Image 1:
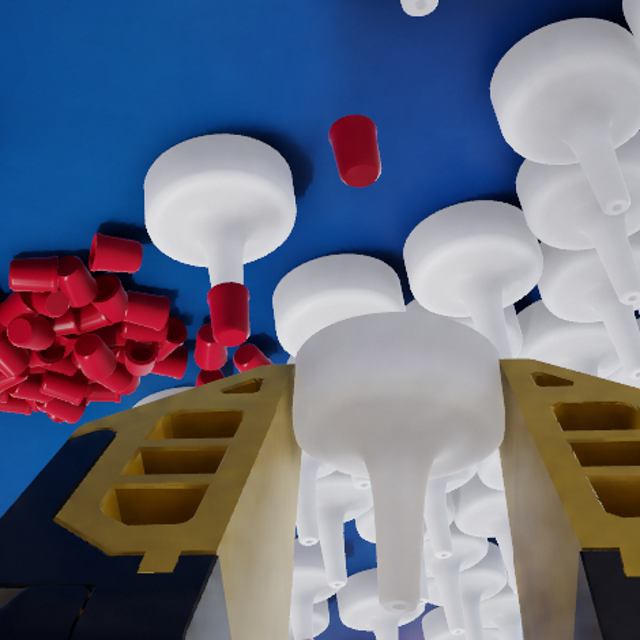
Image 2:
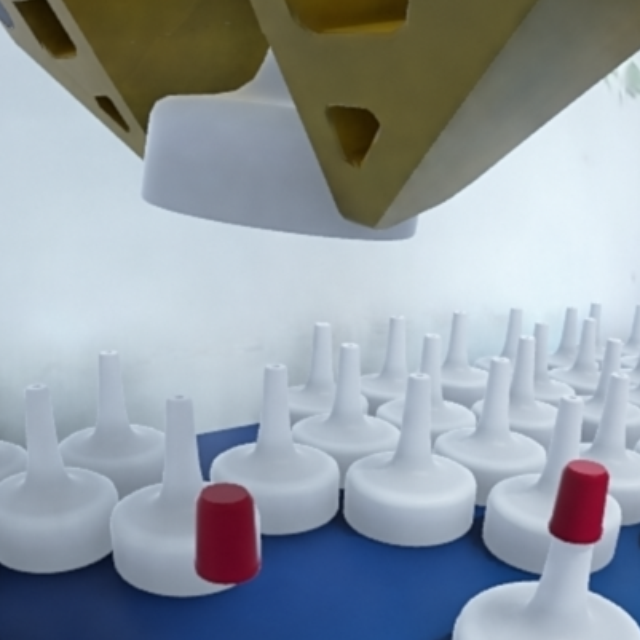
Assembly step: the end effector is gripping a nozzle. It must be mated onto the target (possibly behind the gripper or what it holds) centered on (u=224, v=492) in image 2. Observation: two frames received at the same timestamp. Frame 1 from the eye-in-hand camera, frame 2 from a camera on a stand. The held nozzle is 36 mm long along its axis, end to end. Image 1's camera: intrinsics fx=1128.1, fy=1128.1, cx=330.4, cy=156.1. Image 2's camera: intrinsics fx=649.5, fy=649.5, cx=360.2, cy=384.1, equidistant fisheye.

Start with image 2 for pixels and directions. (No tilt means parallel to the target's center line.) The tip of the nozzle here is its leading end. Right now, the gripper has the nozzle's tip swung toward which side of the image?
Left
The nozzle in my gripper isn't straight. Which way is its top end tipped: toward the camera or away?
Toward the camera.
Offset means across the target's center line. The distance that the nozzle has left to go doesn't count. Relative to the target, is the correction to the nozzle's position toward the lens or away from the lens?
Toward the lens
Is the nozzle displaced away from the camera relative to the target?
Yes
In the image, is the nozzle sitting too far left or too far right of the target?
Right
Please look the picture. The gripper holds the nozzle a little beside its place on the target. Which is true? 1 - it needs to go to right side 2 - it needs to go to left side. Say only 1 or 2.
2
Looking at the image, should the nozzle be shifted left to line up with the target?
Yes
